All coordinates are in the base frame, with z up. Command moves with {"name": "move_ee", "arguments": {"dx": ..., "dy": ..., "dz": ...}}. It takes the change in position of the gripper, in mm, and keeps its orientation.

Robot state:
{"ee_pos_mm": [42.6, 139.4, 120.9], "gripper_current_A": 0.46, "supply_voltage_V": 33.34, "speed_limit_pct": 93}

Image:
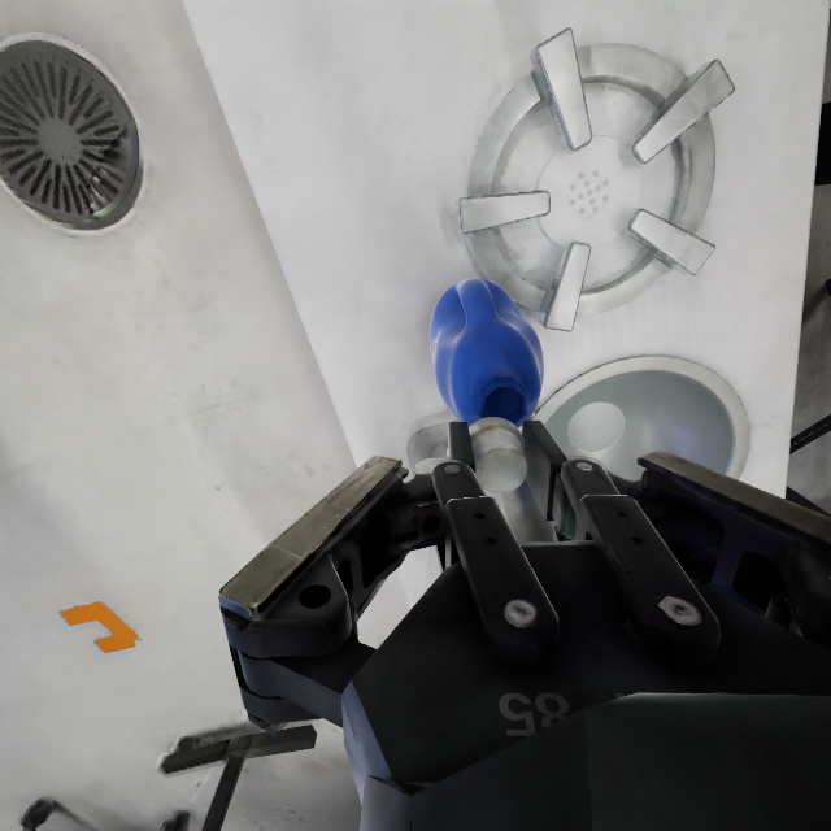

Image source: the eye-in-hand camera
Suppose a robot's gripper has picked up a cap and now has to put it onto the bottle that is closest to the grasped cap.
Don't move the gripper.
{"name": "move_ee", "arguments": {"dx": 0.0, "dy": 0.0, "dz": 0.0}}
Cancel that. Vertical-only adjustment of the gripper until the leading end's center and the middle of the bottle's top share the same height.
{"name": "move_ee", "arguments": {"dx": 0.0, "dy": 0.0, "dz": -3.4}}
